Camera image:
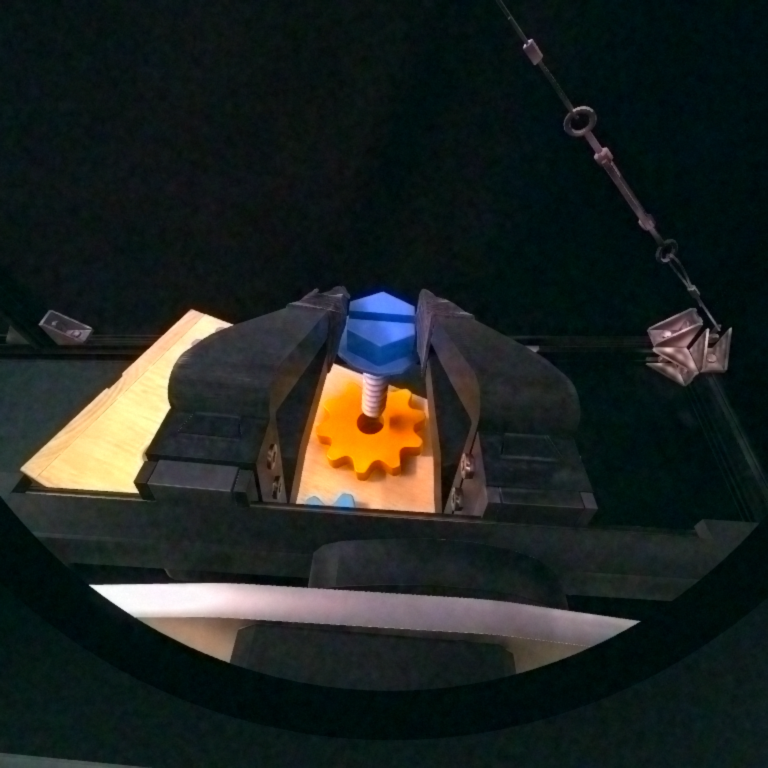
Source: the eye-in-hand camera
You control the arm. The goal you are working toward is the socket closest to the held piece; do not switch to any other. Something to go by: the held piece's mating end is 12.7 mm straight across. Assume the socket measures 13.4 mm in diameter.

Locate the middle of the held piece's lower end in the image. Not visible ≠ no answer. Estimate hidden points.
(373, 407)
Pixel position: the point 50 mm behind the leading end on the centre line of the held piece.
(380, 334)
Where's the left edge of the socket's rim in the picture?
(356, 424)
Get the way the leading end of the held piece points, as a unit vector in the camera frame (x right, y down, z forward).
[-0.07, 0.59, 0.80]
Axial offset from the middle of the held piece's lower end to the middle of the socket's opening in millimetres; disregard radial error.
12.4 mm
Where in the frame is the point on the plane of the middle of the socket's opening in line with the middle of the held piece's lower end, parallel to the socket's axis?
(375, 421)
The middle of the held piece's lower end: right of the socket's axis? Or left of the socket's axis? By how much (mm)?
Right, 2.4 mm
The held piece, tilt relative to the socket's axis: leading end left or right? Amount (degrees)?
Left, 7 degrees
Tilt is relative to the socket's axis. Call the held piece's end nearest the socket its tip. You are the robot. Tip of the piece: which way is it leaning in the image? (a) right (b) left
b
